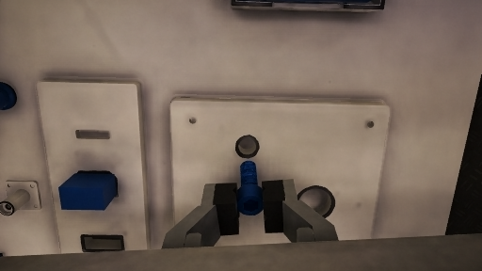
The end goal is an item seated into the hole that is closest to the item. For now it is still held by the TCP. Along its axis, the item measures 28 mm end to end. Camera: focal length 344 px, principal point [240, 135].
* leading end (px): [248, 166]
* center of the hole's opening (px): [247, 146]
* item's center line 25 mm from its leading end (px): [250, 201]
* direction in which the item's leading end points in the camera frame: [-0.02, -0.55, 0.83]
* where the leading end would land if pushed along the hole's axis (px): [248, 164]
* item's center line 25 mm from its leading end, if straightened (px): [249, 187]
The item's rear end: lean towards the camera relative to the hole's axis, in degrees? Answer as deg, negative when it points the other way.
-17
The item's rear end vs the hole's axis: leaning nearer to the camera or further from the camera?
further
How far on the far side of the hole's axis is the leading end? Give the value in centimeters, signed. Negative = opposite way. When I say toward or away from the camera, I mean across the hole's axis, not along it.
0.98
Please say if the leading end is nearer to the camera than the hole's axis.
no
